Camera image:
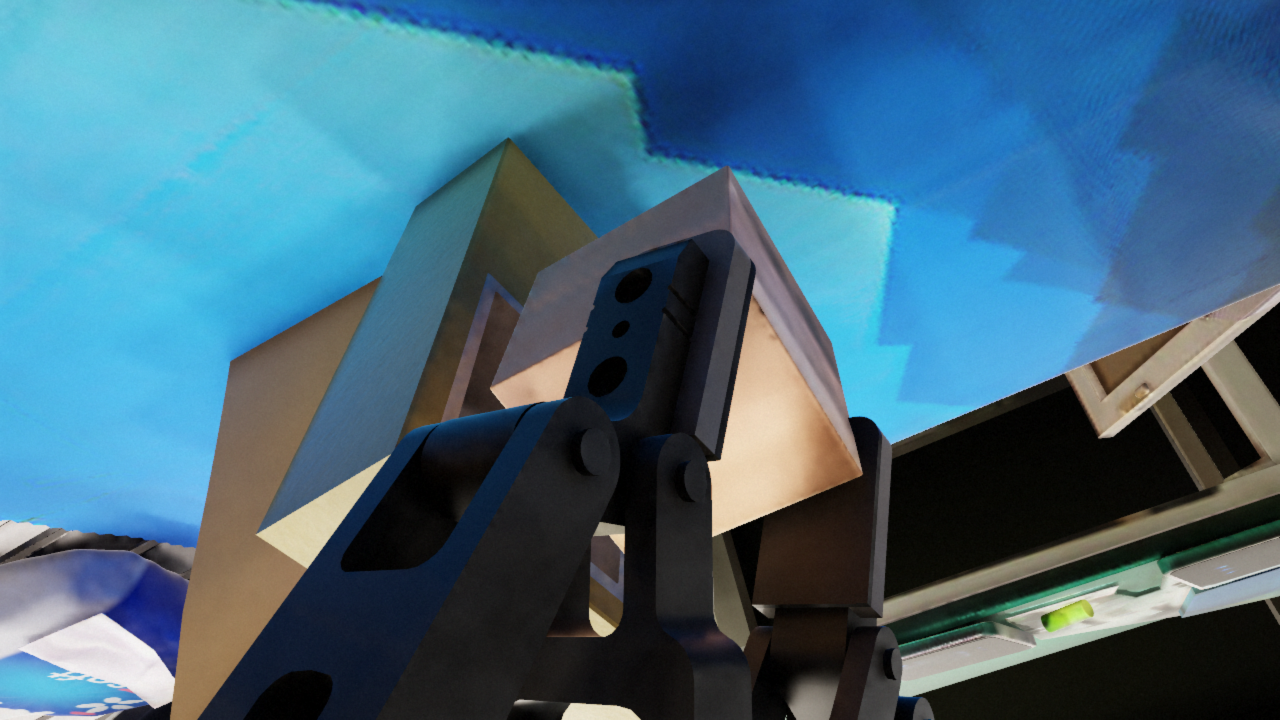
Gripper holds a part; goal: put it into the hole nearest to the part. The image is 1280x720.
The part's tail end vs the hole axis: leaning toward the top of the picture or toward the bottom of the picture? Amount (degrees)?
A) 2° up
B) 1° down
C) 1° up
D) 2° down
D
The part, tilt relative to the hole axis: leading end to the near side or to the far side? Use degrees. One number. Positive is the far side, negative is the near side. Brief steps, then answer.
If it were straight, the part would be seen about 61° from end-on
It's seen about 66° from end-on
Its tail end leans 66 - 61 = 5° to the far side, so its leading end points to the near side
Answer: -5
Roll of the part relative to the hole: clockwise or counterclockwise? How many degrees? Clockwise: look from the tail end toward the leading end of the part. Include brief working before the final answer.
Across its leading end, its midline runs from (515, 323) to (644, 491)
Matched to the hole, that would run from (512, 332) to (644, 480)
So it's rolled about 8° clockwise
Answer: Clockwise, 8°
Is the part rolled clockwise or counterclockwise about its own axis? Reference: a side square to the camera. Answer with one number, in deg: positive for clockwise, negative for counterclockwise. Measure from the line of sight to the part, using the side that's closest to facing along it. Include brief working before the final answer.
Across its leading end, its midline runs from (515, 323) to (644, 491)
Square to the camera, that would run from (532, 308) to (634, 515)
So it's rolled about 26° counterclockwise
Answer: -26
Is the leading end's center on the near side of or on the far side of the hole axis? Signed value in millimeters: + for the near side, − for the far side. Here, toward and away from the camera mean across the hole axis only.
7.1
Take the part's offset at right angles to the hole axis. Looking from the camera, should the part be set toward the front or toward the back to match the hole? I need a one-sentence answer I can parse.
It should be set toward the back.
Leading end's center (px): (583, 411)
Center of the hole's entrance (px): (554, 431)
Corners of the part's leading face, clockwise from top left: (537, 272), (651, 428), (635, 569), (488, 388)
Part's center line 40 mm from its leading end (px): (751, 329)
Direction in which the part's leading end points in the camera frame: [-0.84, 0.42, 0.33]
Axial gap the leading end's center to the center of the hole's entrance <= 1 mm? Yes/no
No
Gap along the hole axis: 12.7 mm
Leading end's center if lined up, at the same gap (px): (598, 407)
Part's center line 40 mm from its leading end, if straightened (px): (744, 323)
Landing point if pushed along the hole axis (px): (538, 436)
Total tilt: 5°
